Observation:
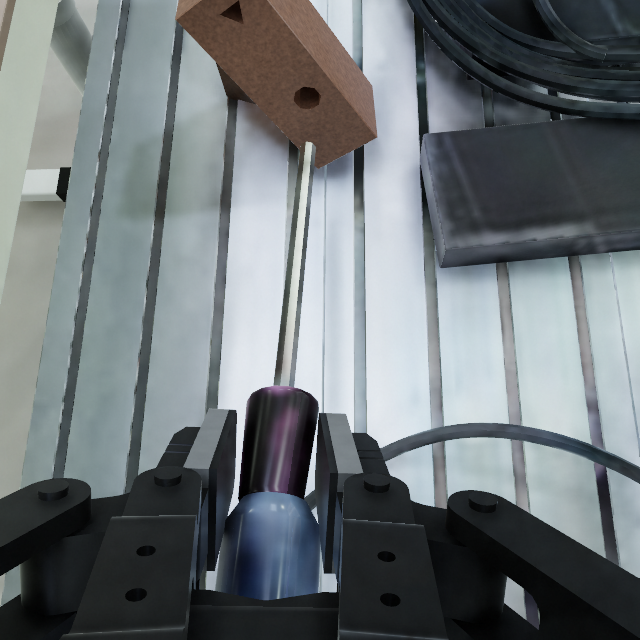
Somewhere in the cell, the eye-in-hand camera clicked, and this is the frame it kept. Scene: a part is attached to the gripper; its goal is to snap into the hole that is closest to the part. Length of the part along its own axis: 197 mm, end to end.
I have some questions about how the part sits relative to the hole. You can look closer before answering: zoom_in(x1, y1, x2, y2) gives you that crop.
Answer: zoom_in(240, 70, 410, 240)
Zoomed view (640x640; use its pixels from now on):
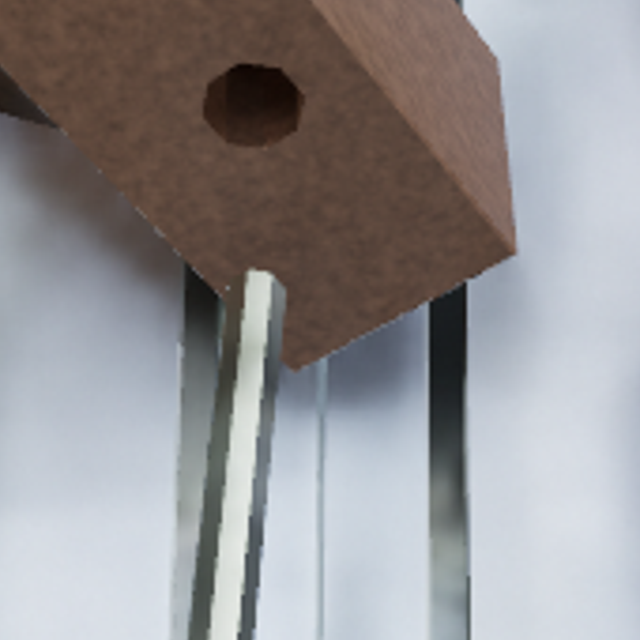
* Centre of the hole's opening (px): (253, 106)
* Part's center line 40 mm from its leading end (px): (224, 604)
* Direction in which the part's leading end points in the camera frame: [0.05, -0.82, 0.57]
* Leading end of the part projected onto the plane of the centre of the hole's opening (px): (253, 103)
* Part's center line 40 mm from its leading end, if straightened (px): (259, 616)
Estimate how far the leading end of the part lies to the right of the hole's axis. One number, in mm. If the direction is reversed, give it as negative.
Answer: 0.0
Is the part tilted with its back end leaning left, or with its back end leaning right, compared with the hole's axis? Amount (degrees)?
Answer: Left, 4 degrees
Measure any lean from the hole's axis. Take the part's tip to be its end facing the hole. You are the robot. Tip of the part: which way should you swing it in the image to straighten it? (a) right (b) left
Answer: b
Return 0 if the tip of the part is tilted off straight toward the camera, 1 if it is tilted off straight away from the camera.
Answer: 1
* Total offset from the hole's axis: 0.4 mm
